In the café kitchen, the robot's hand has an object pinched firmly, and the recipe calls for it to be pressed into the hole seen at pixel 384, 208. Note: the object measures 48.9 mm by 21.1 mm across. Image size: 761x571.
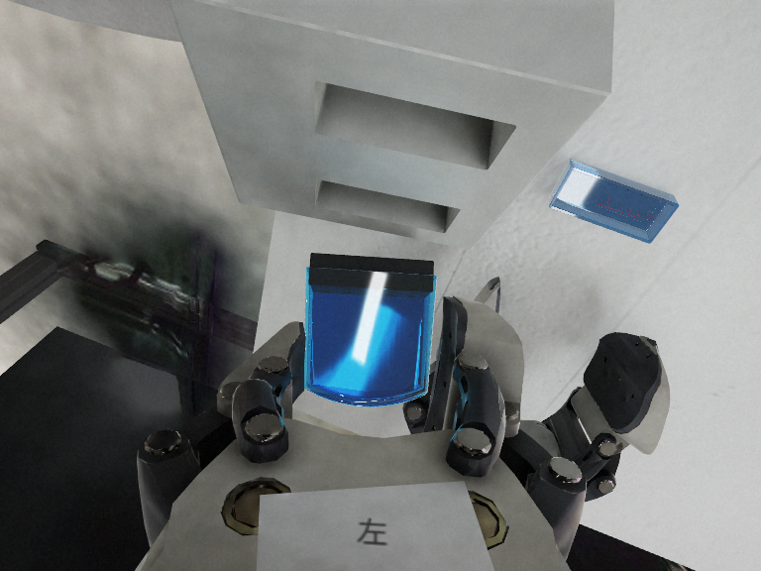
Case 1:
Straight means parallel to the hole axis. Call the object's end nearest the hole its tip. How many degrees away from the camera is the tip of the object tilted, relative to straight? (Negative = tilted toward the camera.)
-5°

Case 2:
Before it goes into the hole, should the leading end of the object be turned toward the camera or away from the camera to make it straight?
away

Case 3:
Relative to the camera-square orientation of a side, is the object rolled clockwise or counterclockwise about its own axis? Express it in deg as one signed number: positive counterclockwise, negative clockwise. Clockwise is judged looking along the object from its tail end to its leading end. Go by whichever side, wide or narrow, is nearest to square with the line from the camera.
-3

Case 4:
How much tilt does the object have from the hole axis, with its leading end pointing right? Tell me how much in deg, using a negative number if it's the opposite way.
-7

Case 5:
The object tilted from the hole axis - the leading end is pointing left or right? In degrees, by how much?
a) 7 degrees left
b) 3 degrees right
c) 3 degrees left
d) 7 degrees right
a

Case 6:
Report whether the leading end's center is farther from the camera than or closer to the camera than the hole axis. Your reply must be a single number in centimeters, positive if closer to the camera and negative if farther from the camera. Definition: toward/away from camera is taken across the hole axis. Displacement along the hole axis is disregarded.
-2.13

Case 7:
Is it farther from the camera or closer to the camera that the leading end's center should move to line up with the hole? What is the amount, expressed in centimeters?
closer, 2.13 cm

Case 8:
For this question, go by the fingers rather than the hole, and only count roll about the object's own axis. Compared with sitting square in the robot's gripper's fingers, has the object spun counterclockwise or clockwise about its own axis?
clockwise

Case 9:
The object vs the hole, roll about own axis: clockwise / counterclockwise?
counterclockwise
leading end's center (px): (371, 260)
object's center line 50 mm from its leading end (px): (364, 390)
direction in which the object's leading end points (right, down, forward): [0.05, -0.98, 0.19]
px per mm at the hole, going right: 2.8
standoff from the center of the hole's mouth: 1.32 cm
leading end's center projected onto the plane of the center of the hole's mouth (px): (377, 230)
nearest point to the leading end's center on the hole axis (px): (378, 241)
